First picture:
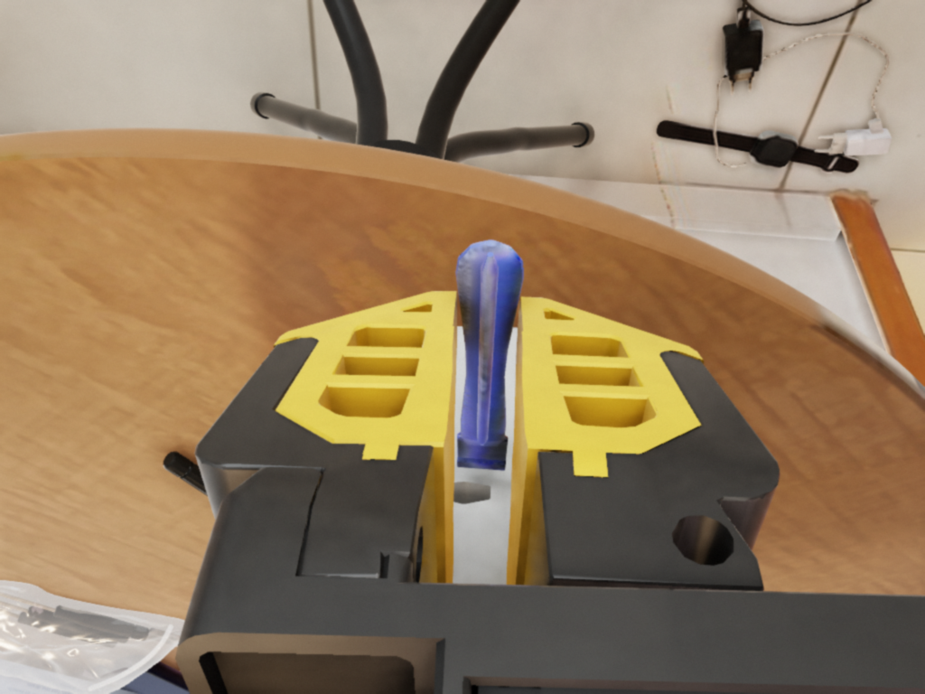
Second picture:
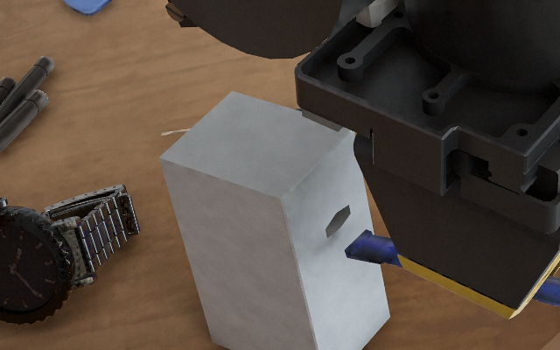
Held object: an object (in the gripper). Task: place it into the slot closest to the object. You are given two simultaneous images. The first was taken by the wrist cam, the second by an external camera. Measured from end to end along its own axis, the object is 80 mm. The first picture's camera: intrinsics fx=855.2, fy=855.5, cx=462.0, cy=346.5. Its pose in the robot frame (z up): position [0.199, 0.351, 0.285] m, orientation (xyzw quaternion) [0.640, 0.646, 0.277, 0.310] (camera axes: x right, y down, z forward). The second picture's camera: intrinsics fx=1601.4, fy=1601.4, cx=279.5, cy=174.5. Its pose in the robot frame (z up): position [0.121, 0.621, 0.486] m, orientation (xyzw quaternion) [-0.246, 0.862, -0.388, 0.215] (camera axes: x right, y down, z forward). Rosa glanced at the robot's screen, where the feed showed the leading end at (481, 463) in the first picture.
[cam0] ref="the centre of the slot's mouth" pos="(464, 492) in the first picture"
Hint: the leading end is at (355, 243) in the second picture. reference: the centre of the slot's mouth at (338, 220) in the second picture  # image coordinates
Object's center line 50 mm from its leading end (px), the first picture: (486, 351)
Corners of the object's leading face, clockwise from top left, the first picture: (457, 455), (505, 459), (505, 471), (456, 467)
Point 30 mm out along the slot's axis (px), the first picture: (462, 418)
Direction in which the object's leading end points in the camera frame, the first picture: [0.00, 0.53, 0.85]
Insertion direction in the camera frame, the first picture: [0.01, 0.66, 0.76]
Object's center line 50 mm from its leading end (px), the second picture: (493, 274)
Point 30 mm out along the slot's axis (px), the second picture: (420, 248)
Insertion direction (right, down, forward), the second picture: [-0.79, -0.26, 0.56]
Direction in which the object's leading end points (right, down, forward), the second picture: [-0.74, -0.14, 0.66]
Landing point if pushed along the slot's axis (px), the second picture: (331, 235)
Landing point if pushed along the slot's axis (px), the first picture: (481, 484)
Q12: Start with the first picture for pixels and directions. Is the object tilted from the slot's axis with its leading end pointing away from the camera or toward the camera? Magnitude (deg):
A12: Away, 9°
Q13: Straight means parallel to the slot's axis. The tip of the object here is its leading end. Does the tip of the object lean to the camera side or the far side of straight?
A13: It leans to the far side, by 9°.
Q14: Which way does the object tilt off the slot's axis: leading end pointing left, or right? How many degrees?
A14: Left, 1°
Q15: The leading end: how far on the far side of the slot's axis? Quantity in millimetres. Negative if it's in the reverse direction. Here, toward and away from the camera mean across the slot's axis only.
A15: 2.4
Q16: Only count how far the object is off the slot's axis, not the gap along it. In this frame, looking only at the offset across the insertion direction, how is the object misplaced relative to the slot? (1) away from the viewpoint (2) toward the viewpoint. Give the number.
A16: 1
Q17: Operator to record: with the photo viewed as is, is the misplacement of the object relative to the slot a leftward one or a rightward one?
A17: Rightward
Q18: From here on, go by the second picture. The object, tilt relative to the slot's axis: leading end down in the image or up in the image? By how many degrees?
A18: Down, 5°
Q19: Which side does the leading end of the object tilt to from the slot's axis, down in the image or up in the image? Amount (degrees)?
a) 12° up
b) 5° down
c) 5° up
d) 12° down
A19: b
